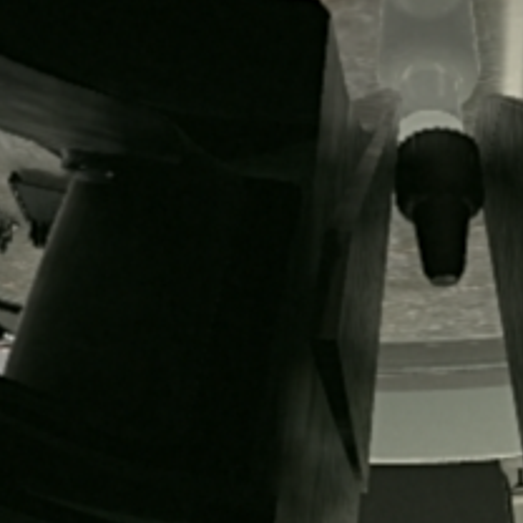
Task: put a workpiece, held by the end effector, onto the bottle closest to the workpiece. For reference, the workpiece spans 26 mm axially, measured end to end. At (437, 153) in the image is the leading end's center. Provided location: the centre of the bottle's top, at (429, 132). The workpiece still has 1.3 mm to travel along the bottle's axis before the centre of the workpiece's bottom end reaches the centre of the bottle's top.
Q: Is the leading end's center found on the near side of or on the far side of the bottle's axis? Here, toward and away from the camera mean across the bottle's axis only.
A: Far side
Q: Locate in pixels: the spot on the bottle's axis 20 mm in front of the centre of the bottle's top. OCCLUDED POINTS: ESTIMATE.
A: (432, 230)
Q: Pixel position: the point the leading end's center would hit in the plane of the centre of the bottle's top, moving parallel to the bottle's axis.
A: (437, 147)
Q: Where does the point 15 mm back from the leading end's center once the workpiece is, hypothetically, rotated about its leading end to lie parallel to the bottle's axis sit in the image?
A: (440, 224)
